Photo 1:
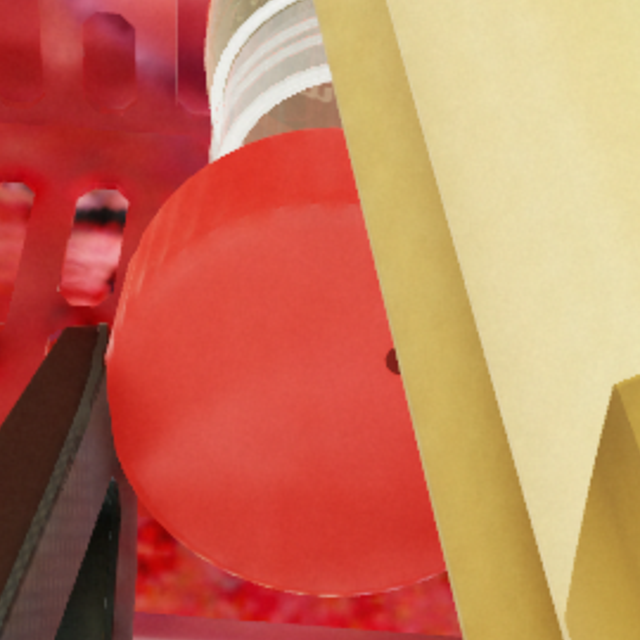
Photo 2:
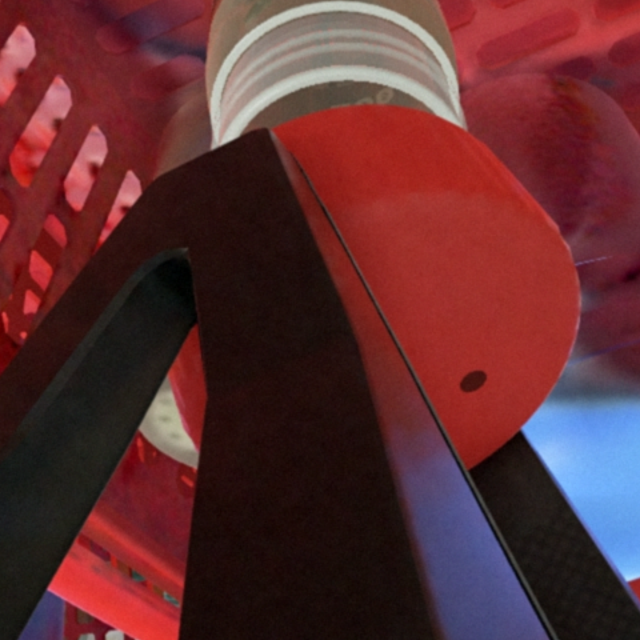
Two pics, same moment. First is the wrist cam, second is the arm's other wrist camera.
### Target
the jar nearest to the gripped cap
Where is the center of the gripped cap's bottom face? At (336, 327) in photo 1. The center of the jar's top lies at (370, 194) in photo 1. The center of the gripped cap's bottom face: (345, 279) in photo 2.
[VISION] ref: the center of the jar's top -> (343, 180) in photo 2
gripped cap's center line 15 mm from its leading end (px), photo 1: (331, 402)
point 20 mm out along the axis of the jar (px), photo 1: (371, 318)
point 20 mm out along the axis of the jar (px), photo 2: (356, 288)
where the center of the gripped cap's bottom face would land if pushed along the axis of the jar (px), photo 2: (333, 162)
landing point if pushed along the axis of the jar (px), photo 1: (338, 192)
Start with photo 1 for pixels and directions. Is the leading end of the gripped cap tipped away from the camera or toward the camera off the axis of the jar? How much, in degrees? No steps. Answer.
away, 16 deg
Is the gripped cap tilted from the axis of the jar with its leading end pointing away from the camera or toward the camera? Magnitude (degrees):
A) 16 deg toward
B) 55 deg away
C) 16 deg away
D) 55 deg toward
C
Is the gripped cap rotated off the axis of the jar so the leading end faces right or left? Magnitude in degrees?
right, 1 deg
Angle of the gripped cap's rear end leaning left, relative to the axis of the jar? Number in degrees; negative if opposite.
1
